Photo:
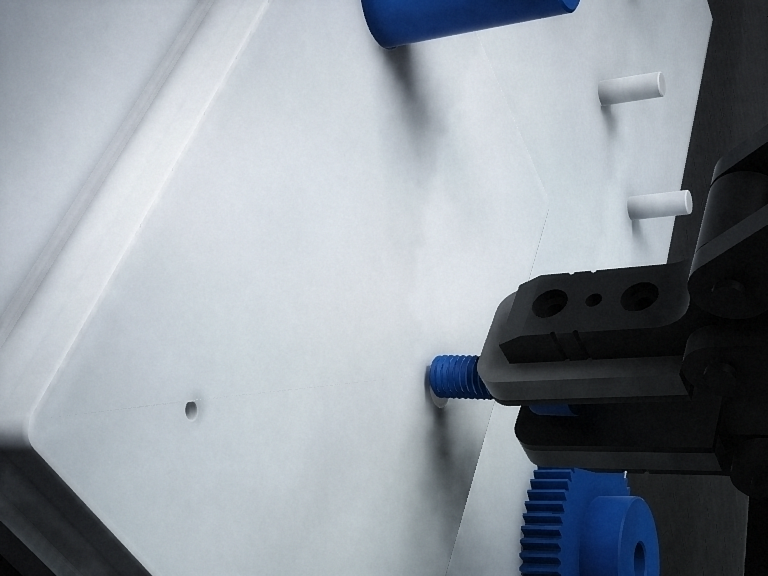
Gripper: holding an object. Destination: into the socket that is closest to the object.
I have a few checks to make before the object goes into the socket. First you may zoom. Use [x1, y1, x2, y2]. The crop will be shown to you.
[380, 310, 510, 440]
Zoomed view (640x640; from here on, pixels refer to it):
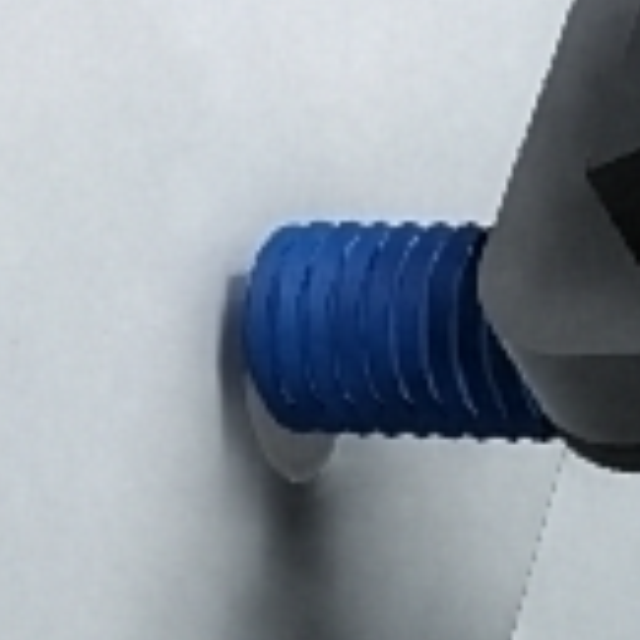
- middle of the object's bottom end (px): [294, 326]
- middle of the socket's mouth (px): [298, 363]
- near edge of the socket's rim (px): [246, 366]
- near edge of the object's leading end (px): [242, 328]
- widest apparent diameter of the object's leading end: 213 px
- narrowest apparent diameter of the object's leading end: 101 px
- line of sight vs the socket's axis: 64°
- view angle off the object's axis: 61°
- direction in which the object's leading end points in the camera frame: [-0.86, 0.01, 0.52]
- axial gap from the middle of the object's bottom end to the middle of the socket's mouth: 0.002 m
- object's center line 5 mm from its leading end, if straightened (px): [412, 320]
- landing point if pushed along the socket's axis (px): [256, 328]

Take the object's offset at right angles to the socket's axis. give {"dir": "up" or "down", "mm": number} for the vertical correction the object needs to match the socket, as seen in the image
{"dir": "down", "mm": 1}

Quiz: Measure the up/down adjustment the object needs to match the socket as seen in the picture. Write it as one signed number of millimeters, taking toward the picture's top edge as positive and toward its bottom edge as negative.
-1 mm

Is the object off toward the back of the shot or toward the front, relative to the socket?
Toward the front

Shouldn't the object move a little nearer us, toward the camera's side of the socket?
No

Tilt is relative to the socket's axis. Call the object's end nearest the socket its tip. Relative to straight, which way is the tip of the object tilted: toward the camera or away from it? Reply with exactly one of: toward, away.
away

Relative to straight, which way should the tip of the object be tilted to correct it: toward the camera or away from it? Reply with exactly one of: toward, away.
toward
